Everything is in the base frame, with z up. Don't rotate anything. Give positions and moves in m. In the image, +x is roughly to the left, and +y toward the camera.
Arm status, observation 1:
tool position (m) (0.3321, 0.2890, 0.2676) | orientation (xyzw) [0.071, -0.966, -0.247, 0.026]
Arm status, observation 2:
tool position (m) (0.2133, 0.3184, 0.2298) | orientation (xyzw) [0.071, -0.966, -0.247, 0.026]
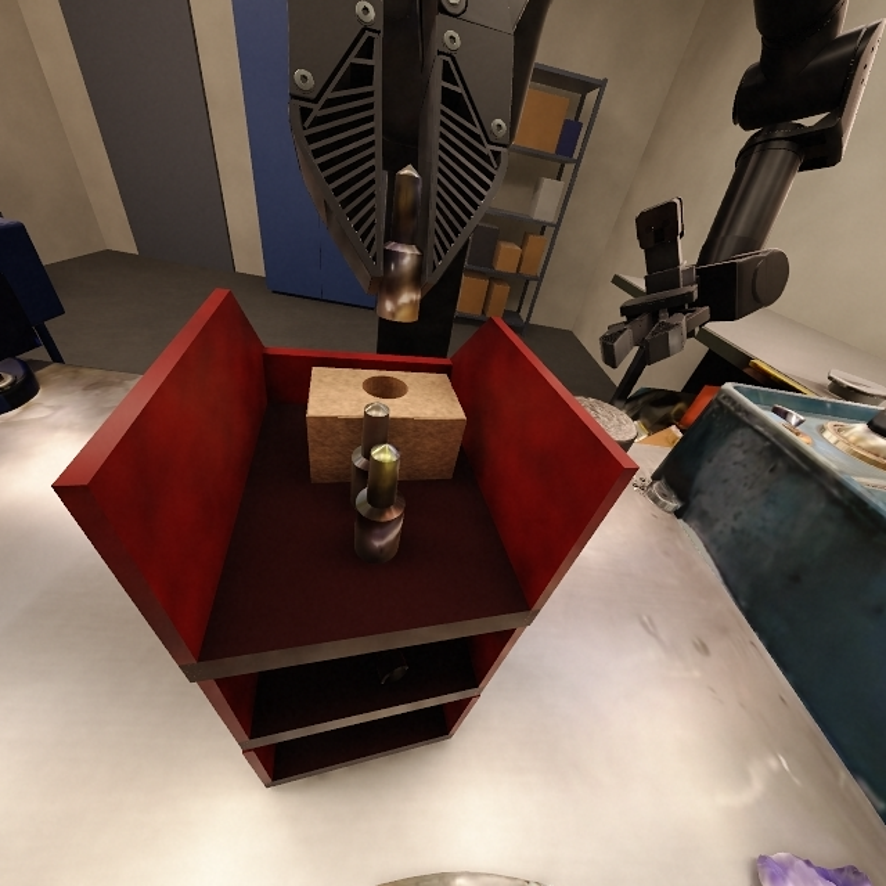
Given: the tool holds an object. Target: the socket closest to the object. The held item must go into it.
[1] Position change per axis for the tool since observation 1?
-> (-0.1188, 0.0294, -0.0378)
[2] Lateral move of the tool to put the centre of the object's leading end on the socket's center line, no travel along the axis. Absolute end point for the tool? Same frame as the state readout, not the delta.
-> (0.2154, 0.3232, 0.2298)
